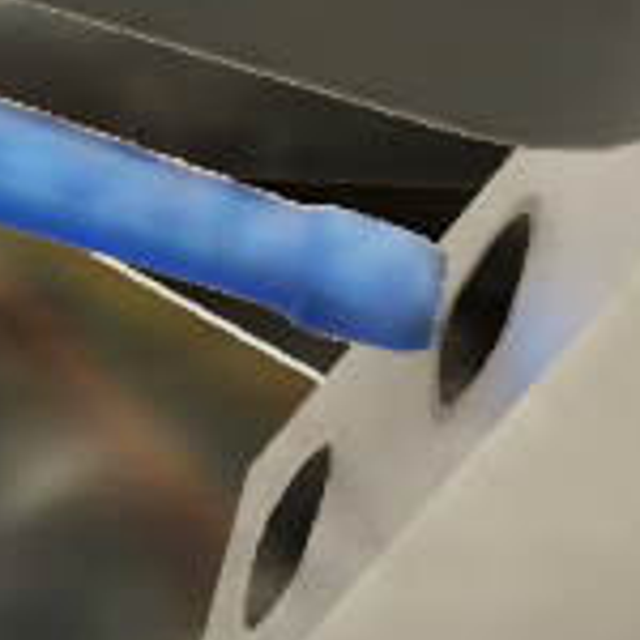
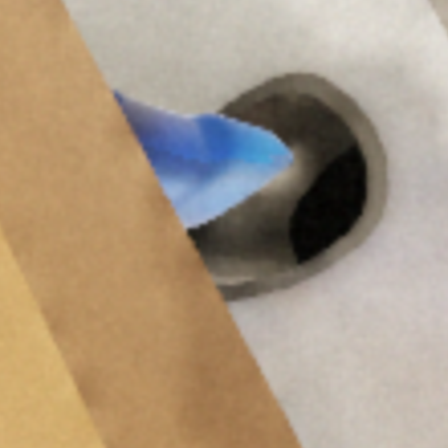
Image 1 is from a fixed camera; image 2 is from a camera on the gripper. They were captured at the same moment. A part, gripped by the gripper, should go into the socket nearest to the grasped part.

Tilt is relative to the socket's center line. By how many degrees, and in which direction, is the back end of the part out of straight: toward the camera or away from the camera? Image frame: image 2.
11°, away from the camera
